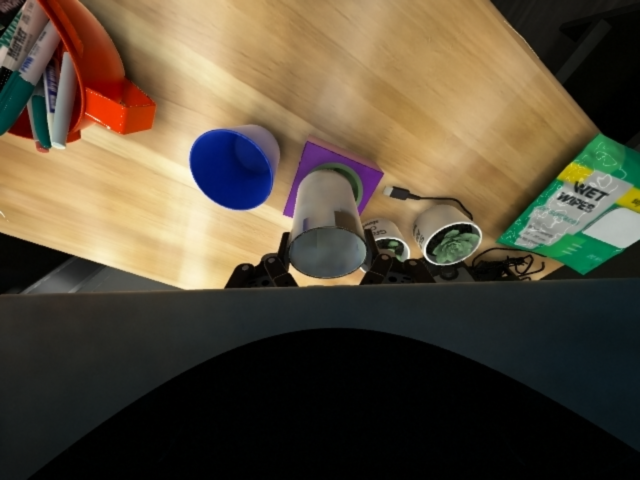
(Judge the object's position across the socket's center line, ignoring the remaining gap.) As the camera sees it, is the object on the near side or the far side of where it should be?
the near side
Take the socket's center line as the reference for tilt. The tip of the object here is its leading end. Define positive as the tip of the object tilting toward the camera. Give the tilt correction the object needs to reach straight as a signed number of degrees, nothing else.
-9.7
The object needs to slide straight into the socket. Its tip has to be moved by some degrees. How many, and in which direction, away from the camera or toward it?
9.7 degrees, away from the camera.
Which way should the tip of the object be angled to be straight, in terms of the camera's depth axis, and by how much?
Away from the camera, 9.7°
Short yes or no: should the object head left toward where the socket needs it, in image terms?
No
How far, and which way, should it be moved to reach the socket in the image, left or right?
8.6 mm right
